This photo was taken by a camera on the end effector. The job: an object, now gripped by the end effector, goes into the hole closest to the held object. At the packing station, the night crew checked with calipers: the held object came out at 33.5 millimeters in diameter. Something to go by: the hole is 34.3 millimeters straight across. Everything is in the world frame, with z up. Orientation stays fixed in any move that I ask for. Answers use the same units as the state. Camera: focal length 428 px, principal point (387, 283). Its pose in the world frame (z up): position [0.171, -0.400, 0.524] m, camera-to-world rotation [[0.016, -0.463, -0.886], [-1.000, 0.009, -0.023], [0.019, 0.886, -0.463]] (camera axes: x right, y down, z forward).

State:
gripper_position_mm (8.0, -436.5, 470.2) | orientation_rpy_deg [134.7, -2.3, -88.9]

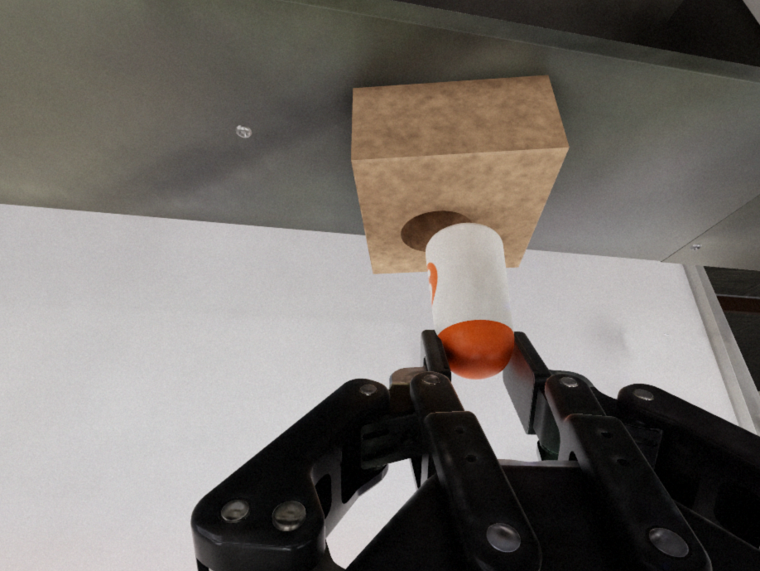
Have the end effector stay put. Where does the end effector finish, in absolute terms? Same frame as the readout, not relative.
(8.0, -436.5, 470.2)
